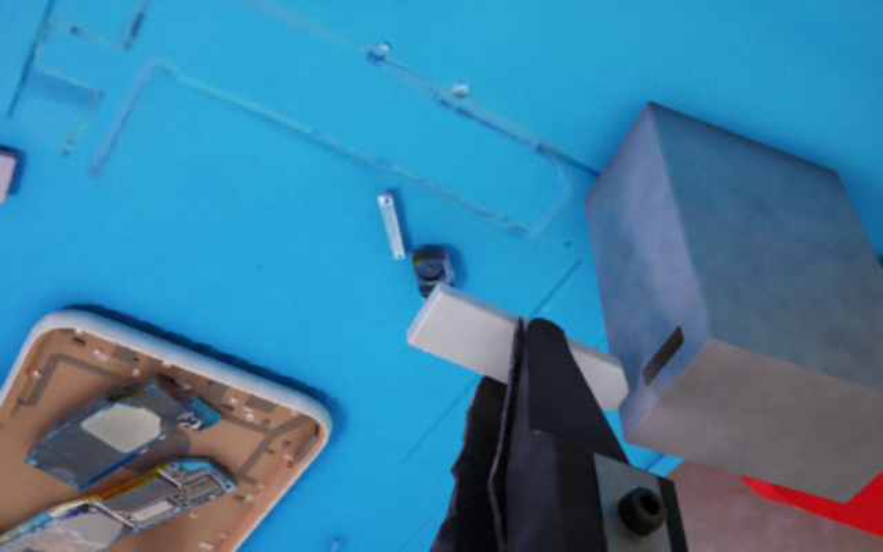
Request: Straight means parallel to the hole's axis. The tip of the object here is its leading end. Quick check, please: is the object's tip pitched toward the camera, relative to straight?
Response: No
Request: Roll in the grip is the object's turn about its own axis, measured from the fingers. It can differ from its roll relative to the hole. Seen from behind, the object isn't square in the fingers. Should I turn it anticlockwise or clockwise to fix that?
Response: clockwise
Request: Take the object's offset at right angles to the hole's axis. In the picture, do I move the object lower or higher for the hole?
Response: Move it higher in the picture.
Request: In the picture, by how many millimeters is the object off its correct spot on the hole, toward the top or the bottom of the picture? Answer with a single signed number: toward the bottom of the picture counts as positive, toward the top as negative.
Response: +7.9 mm
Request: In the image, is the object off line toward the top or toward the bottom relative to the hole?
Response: Toward the bottom
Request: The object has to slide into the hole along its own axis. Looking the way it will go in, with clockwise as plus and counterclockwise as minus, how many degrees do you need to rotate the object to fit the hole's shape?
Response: +12°
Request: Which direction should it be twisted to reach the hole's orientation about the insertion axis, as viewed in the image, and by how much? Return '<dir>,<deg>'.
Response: clockwise,12
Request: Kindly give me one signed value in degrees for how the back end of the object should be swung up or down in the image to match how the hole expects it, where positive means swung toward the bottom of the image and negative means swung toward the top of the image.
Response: +6°
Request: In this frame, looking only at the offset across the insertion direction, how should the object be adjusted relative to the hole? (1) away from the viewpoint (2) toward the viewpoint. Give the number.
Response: 2
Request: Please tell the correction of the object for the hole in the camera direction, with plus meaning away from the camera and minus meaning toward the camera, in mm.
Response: -7.0 mm
